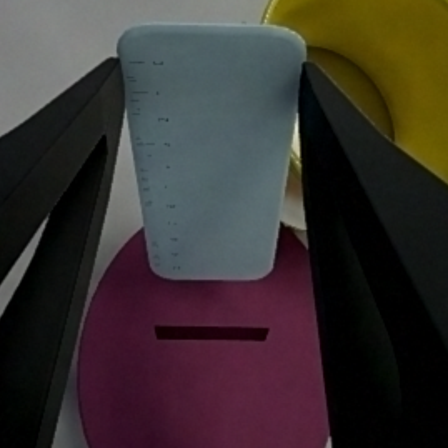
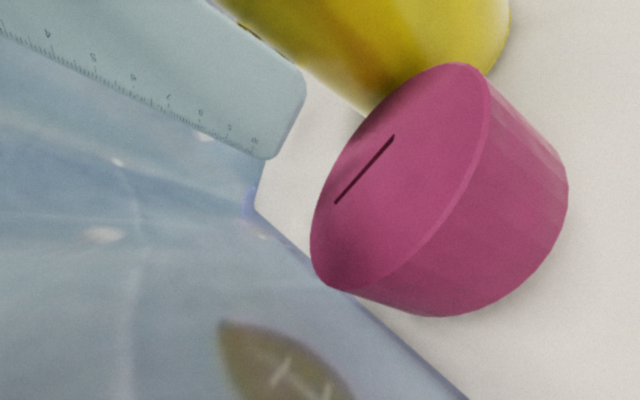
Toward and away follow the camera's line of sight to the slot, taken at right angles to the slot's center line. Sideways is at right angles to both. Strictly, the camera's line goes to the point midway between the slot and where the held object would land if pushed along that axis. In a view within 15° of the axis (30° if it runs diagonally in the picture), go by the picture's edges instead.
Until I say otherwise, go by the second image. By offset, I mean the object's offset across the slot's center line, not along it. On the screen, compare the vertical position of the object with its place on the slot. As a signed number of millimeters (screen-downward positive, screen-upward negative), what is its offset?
-1.5 mm
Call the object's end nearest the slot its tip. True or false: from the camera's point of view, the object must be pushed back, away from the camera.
False
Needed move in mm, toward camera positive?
2.6 mm
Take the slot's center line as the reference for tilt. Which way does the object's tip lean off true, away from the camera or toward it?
Away
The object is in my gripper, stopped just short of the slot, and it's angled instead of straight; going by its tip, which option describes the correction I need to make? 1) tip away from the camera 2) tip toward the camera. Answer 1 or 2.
2
